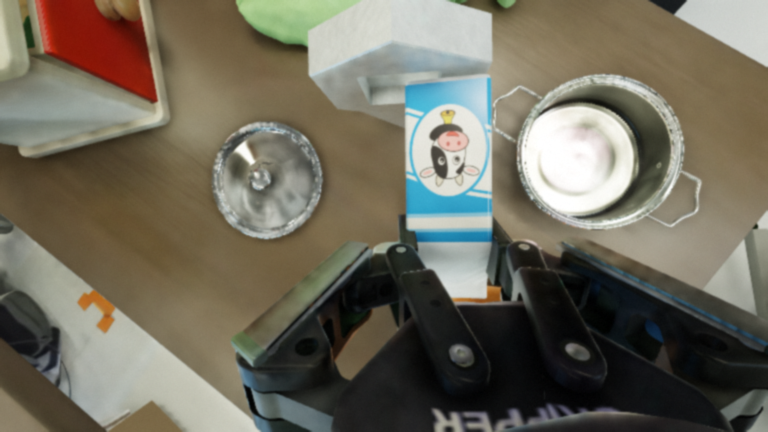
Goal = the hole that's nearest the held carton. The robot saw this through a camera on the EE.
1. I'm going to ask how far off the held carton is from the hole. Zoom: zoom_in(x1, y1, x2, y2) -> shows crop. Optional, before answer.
zoom_in(260, 0, 640, 380)
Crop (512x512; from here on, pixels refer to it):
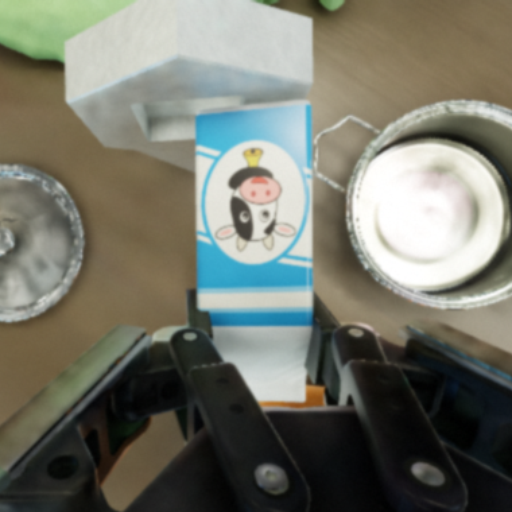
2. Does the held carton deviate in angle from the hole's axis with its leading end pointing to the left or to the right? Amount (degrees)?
0 degrees
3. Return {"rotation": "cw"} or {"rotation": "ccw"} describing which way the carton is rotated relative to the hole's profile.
{"rotation": "ccw"}
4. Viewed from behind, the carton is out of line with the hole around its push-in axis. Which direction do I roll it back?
Clockwise
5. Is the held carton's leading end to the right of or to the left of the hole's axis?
Right
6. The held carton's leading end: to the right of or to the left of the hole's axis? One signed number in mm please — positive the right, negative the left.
+23.7
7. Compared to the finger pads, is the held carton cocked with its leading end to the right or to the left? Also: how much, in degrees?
1 degree right
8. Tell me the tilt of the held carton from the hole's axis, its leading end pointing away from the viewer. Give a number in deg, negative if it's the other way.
+1
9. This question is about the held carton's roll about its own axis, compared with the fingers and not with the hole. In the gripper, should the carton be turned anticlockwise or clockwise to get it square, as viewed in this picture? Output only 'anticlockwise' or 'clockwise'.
clockwise
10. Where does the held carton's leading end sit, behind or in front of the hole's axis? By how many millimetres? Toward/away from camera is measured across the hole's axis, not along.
1.0 mm in front
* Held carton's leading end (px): [251, 123]
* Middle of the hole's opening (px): [190, 121]
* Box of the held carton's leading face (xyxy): [194, 96, 311, 144]
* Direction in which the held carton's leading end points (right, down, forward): [-0.01, -1.00, 0.00]
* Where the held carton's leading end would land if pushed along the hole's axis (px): [251, 116]
